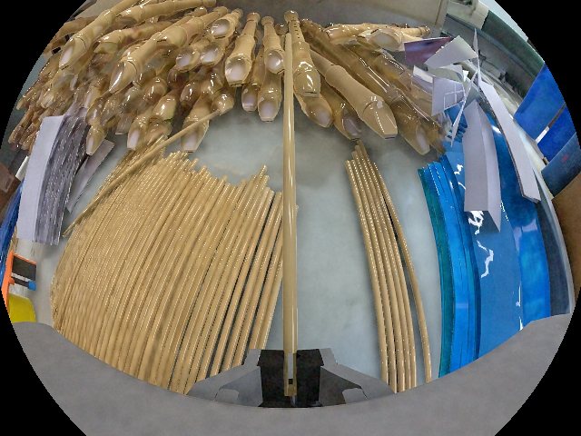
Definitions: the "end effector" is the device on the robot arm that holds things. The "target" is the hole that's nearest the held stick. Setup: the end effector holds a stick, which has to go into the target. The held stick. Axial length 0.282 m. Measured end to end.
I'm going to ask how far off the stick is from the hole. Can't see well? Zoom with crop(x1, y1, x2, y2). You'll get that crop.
crop(240, 330, 340, 430)
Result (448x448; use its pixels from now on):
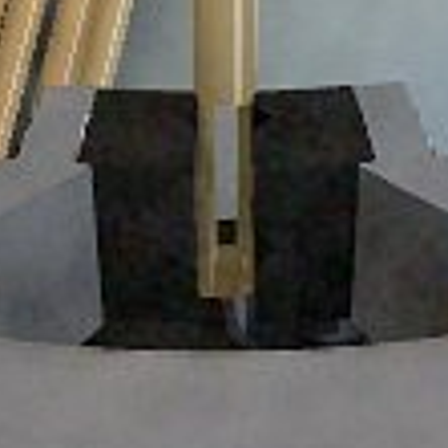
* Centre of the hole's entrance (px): (294, 304)
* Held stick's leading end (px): (227, 289)
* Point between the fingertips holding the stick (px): (225, 142)
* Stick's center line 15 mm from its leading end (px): (225, 162)
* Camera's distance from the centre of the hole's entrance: 10.2 cm
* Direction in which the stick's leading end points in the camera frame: [0.01, 0.95, -0.32]
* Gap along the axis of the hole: 2.4 mm
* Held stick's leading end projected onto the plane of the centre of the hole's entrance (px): (227, 303)
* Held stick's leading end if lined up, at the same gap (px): (295, 291)
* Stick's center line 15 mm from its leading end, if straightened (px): (226, 193)

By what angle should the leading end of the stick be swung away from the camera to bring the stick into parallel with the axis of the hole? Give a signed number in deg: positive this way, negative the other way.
21

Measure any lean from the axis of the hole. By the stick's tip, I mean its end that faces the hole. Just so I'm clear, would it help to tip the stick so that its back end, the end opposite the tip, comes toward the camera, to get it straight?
Yes

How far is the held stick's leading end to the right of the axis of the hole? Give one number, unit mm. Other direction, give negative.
-6.6
